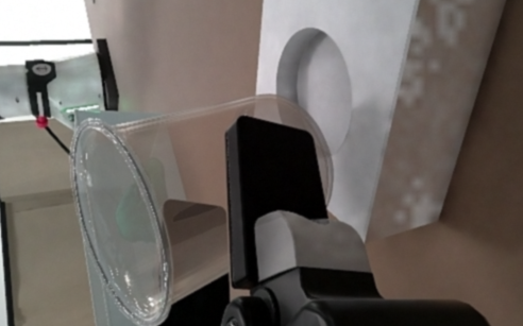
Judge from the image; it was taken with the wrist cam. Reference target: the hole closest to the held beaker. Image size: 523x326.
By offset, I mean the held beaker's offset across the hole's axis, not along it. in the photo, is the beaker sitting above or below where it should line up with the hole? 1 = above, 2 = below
2
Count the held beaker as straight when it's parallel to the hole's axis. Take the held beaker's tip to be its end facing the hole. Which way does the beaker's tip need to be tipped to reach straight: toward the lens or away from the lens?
Toward the lens, by 15°.
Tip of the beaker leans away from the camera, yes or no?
Yes
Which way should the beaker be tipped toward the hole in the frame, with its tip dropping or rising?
dropping
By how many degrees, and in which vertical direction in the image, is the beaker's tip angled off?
6° up
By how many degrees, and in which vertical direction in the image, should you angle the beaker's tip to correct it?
6° down
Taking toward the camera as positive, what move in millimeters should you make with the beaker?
-12.3 mm
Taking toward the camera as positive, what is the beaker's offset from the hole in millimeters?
12.3 mm
